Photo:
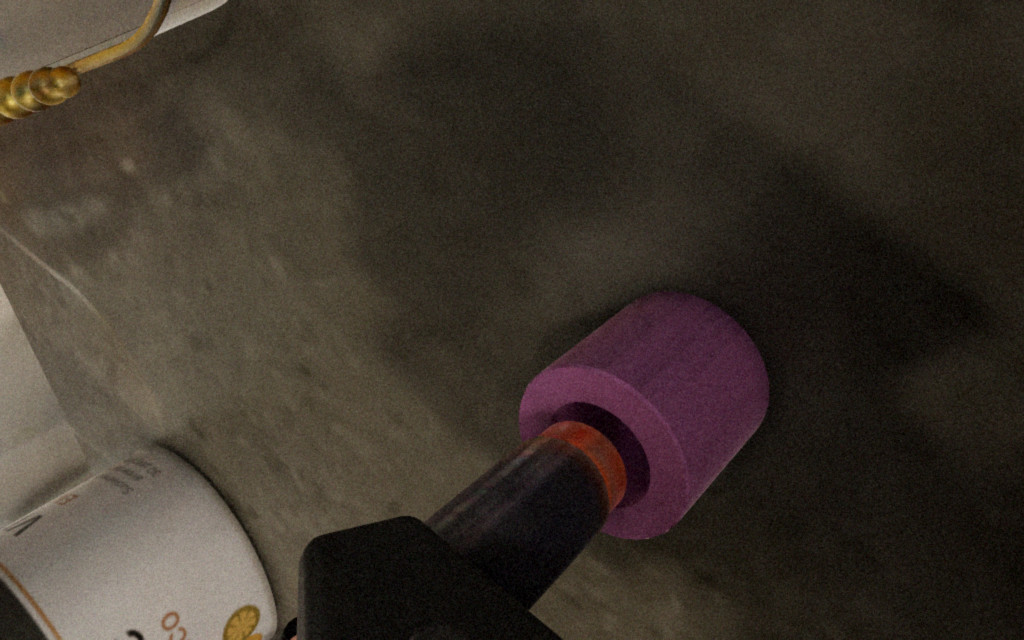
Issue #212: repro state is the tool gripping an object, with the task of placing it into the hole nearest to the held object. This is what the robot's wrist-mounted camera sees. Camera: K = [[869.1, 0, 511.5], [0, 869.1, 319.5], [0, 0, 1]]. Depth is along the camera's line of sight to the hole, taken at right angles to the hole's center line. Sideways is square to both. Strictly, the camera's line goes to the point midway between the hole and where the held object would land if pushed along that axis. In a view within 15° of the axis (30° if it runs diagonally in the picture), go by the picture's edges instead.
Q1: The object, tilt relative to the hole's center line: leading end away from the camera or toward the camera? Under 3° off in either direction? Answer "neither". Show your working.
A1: Leading end at (581, 466)
20 mm back along its center line: (515, 529)
If it were straight, that would be at (505, 538)
The difference has a component of 12.5 px toward the camera
At about 3.9 px/mm, that's 12.5 / 3.9 = 3.2 mm
Its tail end leans asin(3.2 / 20) = 9° that way, so its leading end points away from the camera
=> away
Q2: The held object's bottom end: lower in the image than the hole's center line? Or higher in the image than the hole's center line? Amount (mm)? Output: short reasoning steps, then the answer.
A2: Leading end at (581, 466), hole at (597, 455)
Gap along the axis ≈ 3.7 mm
Pushed straight in, it lands at (594, 454)
Its miss has a component of 2.7 px up in the image
Scale that way ≈ 6.19 px/mm
Offset = 2.7 / 6.19 = 0.4 mm
=> 0.4 mm higher
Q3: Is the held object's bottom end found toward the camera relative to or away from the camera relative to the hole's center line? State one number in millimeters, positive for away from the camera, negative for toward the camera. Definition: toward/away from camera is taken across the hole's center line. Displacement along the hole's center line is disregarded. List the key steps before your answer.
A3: Leading end at (581, 466), hole at (597, 455)
Gap along the axis ≈ 3.7 mm
Pushed straight in, it lands at (594, 454)
Its miss has a component of 1.5 px away from the camera
Scale that way ≈ 4.02 px/mm
Offset = 1.5 / 4.02 = 0.4 mm
=> 0.4
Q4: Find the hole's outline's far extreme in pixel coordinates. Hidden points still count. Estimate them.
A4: (569, 481)
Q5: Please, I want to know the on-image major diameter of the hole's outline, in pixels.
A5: 123
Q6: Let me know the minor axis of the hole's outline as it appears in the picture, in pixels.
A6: 80
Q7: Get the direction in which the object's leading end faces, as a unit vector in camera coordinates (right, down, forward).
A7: [0.54, -0.32, 0.78]
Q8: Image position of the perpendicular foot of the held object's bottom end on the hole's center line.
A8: (584, 467)
